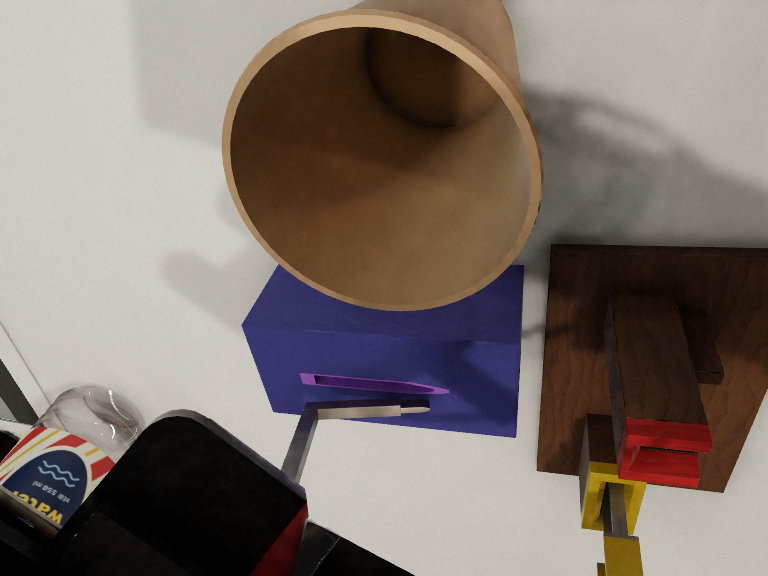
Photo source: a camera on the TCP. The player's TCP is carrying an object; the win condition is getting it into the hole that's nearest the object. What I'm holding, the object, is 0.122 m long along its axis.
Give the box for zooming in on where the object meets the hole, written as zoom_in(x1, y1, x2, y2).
zoom_in(220, 266, 530, 576)
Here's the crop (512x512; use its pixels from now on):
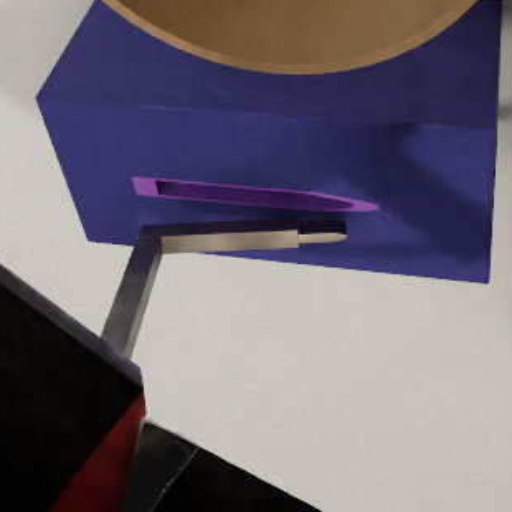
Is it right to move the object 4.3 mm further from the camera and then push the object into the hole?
No. That move goes the wrong way. Swing the object's tail end 4 deg to the left and 27 deg further from the camera, pivoting on its leading end. Shift the object 4.3 mm nearer to the camera. Then slide it straight in.
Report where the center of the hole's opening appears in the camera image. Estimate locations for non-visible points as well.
[252, 196]
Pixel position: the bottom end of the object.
[243, 228]
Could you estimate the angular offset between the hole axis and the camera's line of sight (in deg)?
51
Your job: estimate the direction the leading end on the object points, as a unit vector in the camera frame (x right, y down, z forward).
[0.03, -0.25, 0.97]
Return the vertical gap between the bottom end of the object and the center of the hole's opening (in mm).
7.2
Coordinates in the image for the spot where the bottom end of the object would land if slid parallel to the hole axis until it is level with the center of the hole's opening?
[250, 207]
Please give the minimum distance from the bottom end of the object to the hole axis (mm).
4.3
